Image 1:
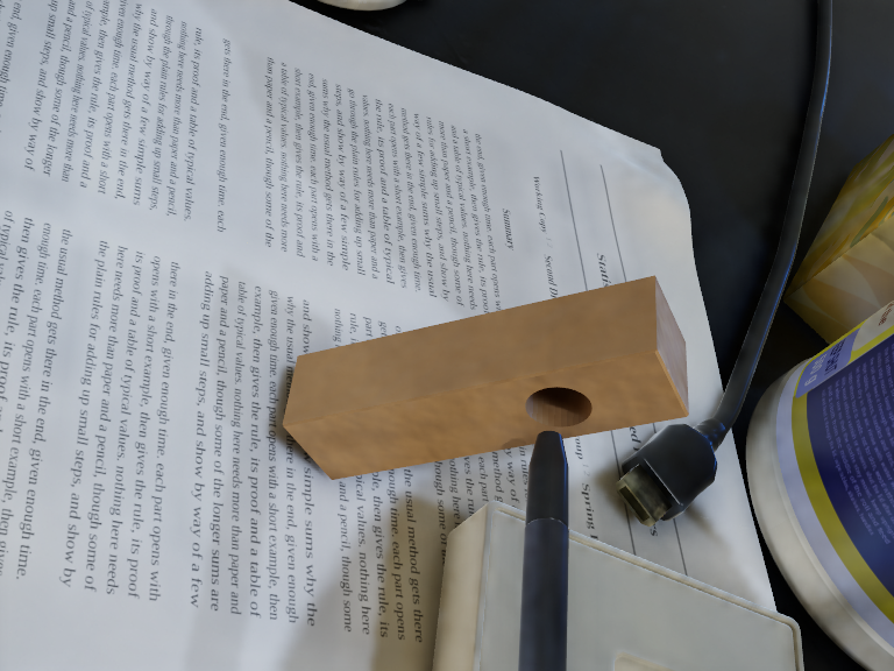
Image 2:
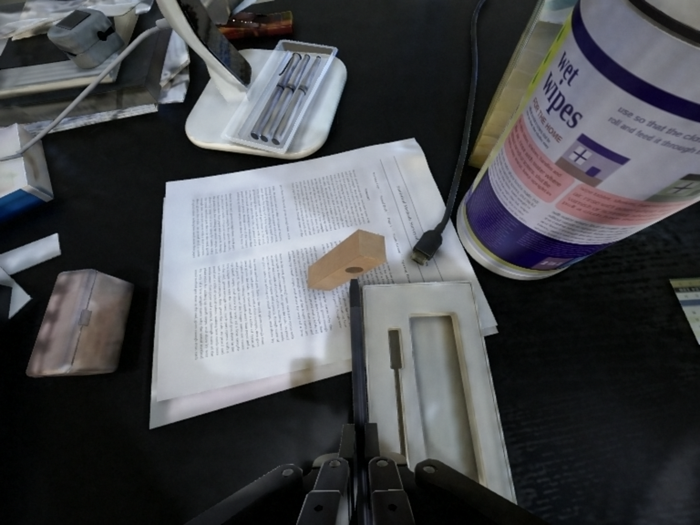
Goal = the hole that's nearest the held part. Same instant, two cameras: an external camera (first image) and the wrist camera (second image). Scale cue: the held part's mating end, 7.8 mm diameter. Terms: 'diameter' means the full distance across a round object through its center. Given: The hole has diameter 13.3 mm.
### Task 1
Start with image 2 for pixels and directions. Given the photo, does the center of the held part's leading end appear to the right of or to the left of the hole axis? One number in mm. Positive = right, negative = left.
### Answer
-0.4
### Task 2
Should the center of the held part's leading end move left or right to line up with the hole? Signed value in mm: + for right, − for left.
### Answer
0.4
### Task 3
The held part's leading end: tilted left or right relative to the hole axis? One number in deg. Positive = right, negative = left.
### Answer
-0.6
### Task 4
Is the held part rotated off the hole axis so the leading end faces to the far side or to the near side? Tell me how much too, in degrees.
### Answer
far side, 0.2°
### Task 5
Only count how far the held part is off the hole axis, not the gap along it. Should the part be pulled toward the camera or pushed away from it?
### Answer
pulled
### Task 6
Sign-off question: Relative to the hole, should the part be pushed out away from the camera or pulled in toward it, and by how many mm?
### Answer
In toward the camera, 2.0 mm
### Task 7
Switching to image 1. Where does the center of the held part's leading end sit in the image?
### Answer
[549, 433]
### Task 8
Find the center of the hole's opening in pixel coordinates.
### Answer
[558, 407]
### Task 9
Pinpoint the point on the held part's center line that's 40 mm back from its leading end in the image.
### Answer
[543, 620]
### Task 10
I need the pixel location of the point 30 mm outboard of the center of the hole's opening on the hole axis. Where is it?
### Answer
[553, 539]
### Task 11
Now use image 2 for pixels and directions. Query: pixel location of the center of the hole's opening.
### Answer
[354, 270]
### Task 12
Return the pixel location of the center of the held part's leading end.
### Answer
[353, 278]
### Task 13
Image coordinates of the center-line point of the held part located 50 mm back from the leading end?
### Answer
[357, 351]
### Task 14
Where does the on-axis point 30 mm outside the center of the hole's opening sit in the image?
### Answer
[355, 311]
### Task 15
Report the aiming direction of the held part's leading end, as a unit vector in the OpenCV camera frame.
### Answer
[-0.04, -0.93, 0.37]
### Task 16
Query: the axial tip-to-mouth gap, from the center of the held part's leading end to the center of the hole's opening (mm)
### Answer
5.5 mm
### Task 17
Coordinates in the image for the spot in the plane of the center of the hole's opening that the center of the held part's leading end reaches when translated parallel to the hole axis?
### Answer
[353, 271]
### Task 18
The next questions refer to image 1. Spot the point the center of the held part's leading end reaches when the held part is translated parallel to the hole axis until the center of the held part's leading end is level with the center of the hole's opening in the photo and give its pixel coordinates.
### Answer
[550, 411]
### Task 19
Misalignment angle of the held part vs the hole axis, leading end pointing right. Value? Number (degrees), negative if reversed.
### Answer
-0.6
